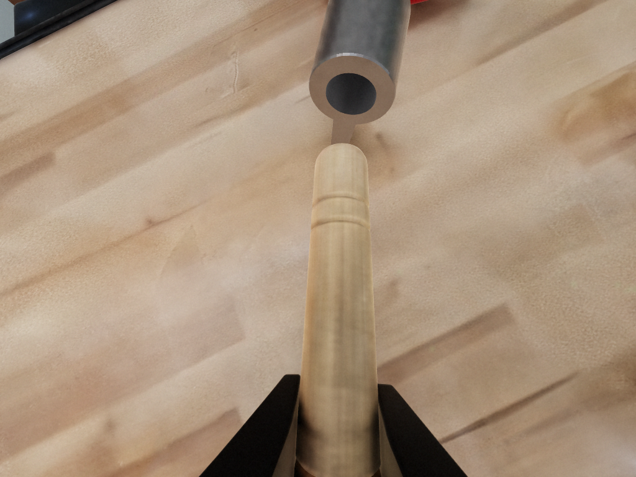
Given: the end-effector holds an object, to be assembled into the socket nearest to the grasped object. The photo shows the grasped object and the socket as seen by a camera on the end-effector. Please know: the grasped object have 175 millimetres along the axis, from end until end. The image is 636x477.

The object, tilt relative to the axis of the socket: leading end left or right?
Left

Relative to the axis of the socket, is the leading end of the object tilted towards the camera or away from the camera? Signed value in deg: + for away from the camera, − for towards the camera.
13

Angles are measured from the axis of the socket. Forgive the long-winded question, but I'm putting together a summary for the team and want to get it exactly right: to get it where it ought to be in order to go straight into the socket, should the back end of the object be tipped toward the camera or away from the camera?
Away

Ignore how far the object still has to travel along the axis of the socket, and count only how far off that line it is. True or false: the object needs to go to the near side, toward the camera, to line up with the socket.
False

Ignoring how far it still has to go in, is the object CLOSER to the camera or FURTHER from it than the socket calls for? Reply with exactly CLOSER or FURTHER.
CLOSER

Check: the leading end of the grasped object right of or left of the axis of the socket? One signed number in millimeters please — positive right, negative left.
1.2

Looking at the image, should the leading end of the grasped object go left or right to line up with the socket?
Left

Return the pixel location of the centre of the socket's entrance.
[350, 96]

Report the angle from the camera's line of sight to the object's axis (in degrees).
49

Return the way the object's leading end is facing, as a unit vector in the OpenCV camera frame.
[0.05, -0.93, 0.36]

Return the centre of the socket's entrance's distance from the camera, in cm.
9.4 cm

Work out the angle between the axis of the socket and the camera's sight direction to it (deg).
49

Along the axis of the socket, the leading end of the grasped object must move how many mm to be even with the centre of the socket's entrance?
24.0 mm

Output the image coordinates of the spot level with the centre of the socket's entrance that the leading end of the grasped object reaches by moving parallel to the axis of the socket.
[354, 91]

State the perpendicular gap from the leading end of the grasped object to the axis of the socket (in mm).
2.7
